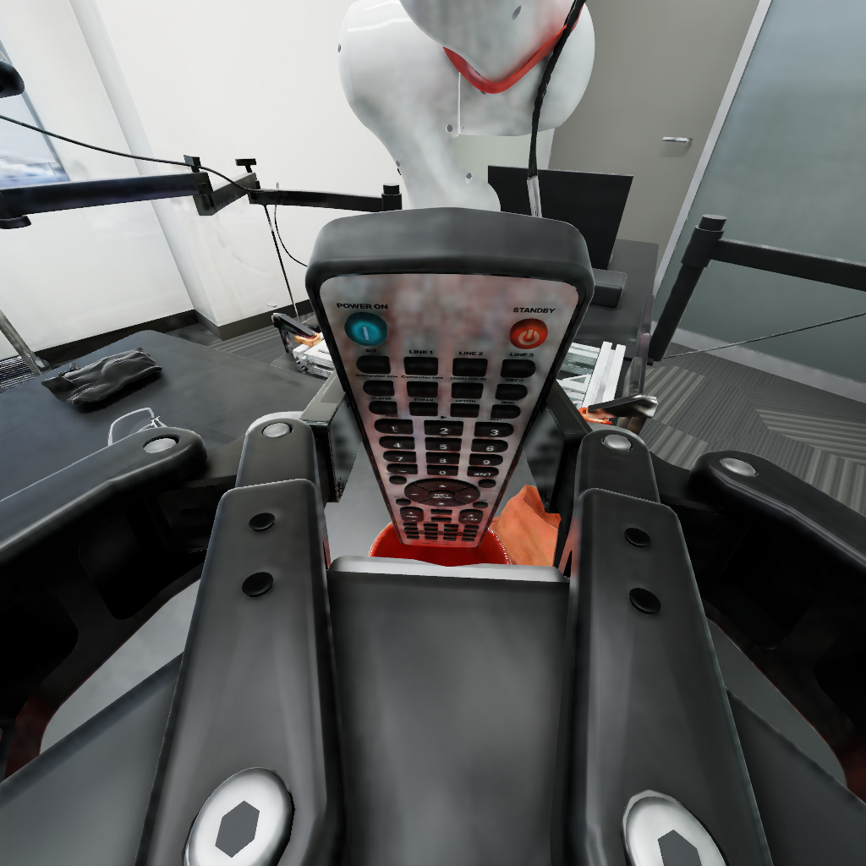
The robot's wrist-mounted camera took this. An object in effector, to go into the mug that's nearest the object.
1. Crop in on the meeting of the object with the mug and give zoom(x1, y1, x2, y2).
zoom(210, 250, 740, 780)
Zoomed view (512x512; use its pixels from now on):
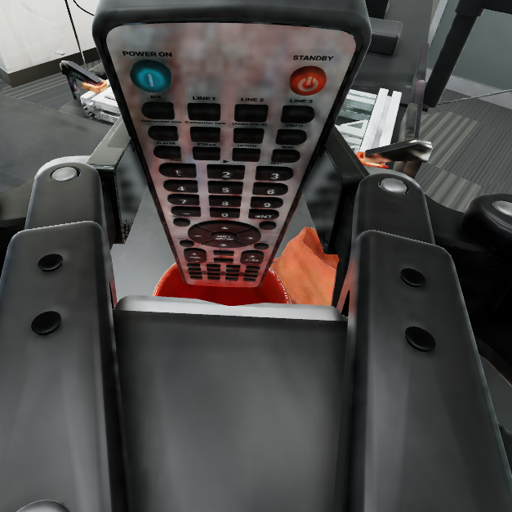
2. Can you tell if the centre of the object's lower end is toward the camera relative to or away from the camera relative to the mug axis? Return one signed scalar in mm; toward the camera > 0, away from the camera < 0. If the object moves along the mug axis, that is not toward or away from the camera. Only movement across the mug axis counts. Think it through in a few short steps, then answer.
Leading end at [222, 273], mug at [221, 303]
Gap along the axis ≈ 7.5 mm
Pushed straight in, it lands at [222, 279]
Its miss has a component of 24.5 px away from the camera
Scale that way ≈ 1.36 px/mm
Offset = 24.5 / 1.36 = 18.0 mm
Answer: -18.0
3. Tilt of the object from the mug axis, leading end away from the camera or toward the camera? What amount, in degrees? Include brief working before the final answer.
Leading end at [222, 273]
50 mm back along its center line: [223, 249]
If it were straight, that would be at [225, 222]
The difference has a component of 23.8 px toward the camera
At about 1.41 px/mm, that's 23.8 / 1.41 = 16.9 mm
Its rear end leans asin(16.9 / 50) = 20° that way, so its leading end points away from the camera
Answer: away, 20 degrees
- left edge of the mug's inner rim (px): [156, 299]
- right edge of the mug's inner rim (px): [287, 307]
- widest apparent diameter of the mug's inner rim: 132 px
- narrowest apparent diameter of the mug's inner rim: 122 px
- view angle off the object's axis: 14 degrees
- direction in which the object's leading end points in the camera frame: [0.01, 0.48, 0.88]
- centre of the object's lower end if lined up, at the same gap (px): [221, 297]
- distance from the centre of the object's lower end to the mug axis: 17.9 mm
